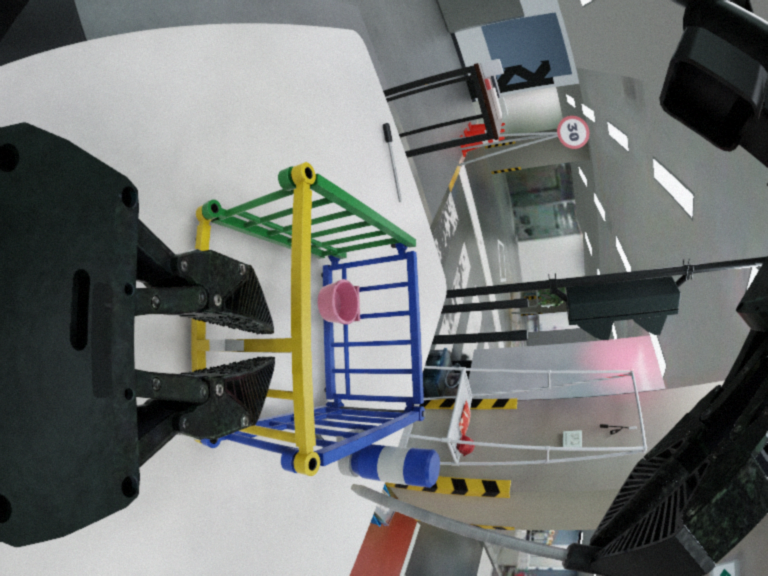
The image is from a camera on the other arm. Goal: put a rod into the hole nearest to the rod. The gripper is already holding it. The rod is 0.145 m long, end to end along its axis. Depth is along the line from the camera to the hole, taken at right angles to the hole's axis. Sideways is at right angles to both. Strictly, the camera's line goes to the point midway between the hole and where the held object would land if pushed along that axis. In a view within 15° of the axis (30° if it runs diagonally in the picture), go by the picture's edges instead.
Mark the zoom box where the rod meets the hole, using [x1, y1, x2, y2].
[270, 420, 410, 560]
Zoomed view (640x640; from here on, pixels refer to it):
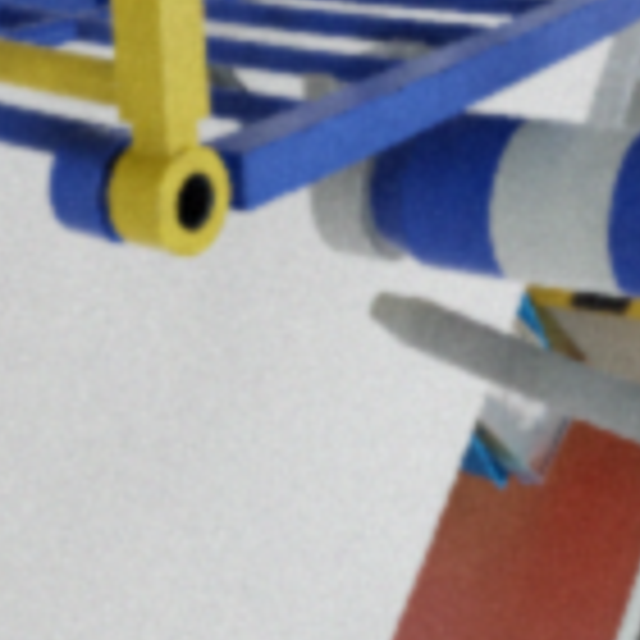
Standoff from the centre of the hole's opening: 24.7 mm
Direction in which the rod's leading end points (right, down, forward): [-0.87, -0.14, 0.47]
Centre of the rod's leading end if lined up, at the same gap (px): [371, 235]
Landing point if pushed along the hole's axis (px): [203, 268]
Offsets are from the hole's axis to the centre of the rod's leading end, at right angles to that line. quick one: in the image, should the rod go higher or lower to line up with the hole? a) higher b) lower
a
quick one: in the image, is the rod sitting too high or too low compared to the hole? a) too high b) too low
b
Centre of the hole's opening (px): [195, 202]
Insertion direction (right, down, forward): [-0.89, 0.10, 0.44]
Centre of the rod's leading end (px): [378, 305]
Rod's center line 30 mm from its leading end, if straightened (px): [623, 345]
